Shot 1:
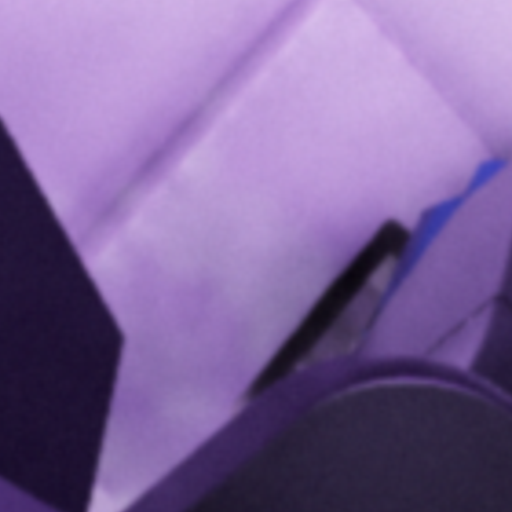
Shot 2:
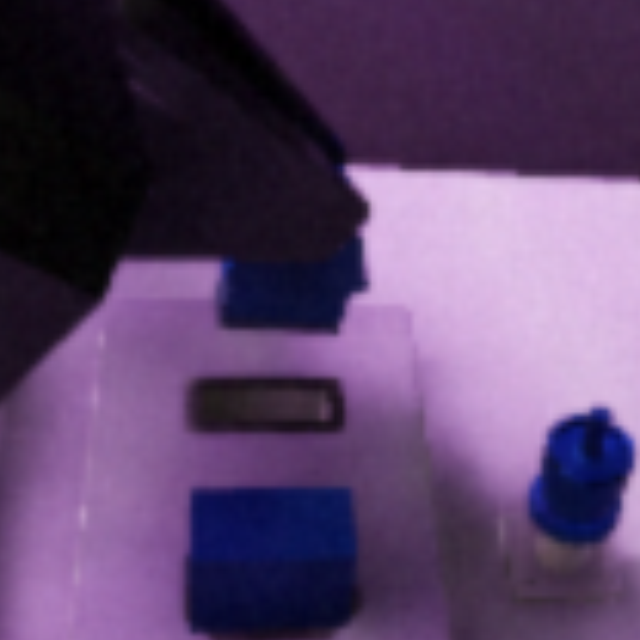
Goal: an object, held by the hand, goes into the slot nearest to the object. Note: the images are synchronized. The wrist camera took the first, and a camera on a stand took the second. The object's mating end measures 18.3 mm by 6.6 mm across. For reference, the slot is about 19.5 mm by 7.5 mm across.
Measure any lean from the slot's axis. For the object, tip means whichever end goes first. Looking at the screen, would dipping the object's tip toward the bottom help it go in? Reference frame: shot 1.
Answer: No

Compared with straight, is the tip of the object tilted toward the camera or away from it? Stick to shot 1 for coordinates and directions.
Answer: The tip is tilted 4° toward the camera.

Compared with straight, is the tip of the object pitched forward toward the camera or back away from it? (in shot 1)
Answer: The tip is pitched forward toward the camera.

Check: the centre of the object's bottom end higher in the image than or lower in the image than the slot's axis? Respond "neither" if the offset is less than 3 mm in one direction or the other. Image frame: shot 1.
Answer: Higher

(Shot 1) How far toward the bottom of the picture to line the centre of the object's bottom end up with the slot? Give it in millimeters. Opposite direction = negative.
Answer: 4

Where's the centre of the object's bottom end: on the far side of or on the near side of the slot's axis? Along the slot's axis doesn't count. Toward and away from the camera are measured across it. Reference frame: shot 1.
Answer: Near side

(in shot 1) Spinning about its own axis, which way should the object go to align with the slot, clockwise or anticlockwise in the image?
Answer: It should go clockwise.

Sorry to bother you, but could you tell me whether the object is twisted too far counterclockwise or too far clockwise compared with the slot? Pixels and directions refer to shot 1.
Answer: Counterclockwise
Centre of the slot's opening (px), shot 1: (355, 352)
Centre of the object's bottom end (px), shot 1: (411, 312)
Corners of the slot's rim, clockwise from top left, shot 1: (392, 248), (442, 301), (317, 459), (263, 406)
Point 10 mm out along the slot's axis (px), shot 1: (407, 356)
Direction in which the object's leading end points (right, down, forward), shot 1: [-0.63, 0.24, 0.74]
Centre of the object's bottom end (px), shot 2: (276, 317)
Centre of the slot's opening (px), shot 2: (265, 404)
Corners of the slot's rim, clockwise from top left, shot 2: (200, 386), (327, 387), (329, 421), (199, 421)
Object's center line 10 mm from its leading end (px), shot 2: (291, 267)
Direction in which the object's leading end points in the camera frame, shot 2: [-0.38, 0.73, 0.57]
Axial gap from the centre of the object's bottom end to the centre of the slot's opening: 15 mm
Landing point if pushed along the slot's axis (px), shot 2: (273, 384)
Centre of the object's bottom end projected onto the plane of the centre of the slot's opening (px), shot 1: (333, 309)
